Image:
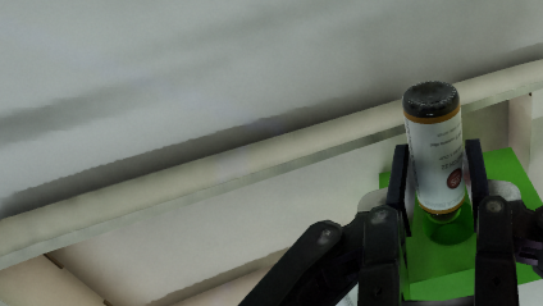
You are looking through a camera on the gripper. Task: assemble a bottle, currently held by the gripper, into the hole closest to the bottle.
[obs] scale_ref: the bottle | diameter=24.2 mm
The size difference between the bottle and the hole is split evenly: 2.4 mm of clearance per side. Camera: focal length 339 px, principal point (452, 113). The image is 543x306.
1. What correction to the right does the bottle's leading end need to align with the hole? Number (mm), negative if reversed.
+2.7
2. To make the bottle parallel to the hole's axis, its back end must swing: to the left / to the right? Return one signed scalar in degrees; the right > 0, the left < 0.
-1
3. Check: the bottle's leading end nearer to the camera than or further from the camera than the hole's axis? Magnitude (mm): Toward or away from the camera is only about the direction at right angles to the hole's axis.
further, 4.4 mm
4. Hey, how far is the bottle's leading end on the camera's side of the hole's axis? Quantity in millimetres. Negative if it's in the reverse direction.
-4.4
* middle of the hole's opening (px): (450, 220)
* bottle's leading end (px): (443, 209)
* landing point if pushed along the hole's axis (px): (443, 214)
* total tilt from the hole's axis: 1°
